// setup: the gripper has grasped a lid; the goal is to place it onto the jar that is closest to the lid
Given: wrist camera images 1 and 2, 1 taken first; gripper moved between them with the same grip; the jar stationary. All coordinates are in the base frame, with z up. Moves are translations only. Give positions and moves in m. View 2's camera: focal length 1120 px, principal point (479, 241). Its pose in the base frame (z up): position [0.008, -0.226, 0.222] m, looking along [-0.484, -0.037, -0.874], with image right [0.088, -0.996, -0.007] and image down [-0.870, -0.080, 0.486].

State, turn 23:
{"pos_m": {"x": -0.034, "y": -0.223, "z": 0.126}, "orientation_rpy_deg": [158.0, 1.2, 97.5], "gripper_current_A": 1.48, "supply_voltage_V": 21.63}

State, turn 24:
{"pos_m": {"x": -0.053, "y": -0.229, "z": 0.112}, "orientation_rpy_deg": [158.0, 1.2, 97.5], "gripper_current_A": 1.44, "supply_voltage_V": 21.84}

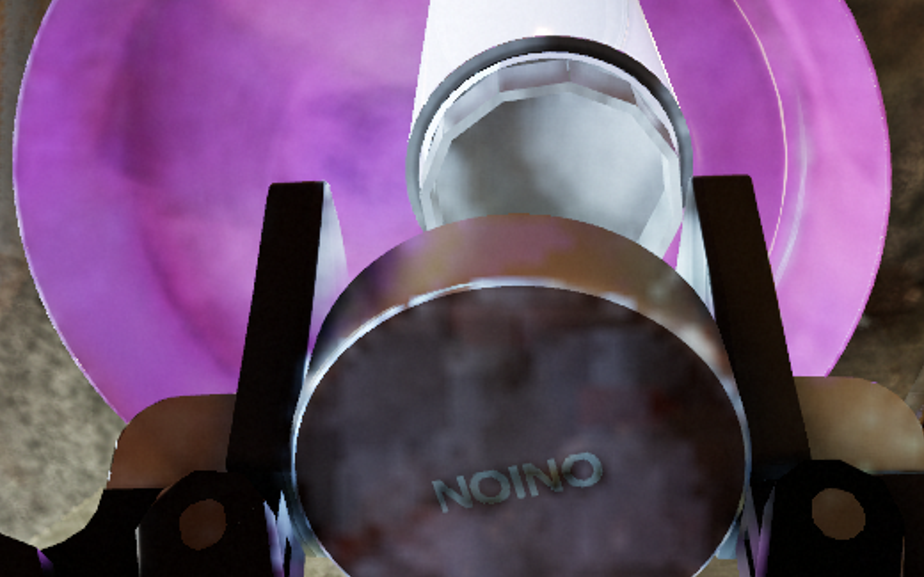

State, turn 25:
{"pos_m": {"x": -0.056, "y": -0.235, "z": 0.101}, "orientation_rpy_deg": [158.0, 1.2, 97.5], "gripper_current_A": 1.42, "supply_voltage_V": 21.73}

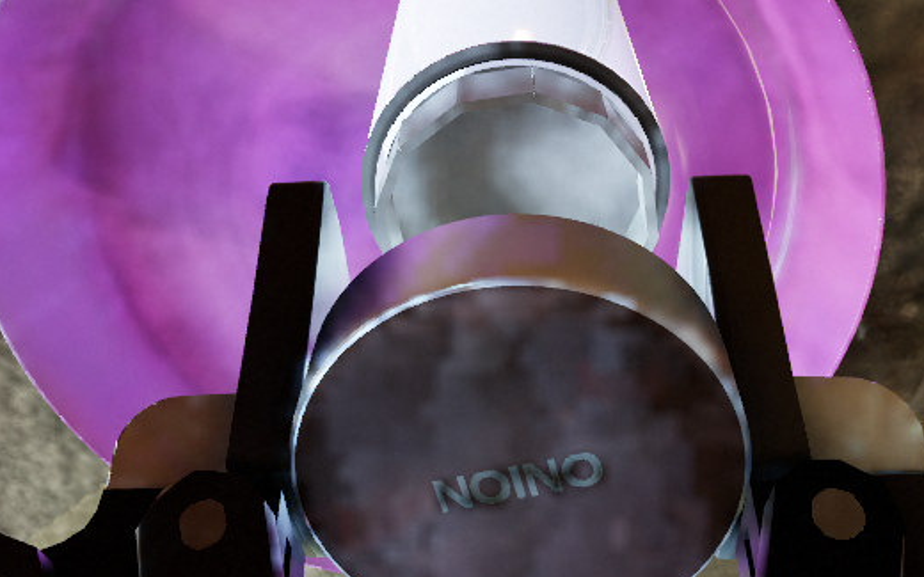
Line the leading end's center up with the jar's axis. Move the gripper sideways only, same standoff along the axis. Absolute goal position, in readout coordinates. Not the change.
{"x": -0.055, "y": -0.235, "z": 0.101}

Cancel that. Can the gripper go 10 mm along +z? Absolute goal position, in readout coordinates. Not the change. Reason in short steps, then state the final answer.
Now at {"x": -0.056, "y": -0.235, "z": 0.101}
Move by {"x": 0.000, "y": 0.000, "z": 0.010}
x: -0.056 + 0.000 = -0.056
y: -0.235 + 0.000 = -0.235
z: 0.101 + 0.010 = 0.111
Answer: {"x": -0.056, "y": -0.235, "z": 0.111}

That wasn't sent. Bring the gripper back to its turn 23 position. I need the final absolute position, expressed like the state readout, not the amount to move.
{"x": -0.034, "y": -0.223, "z": 0.126}
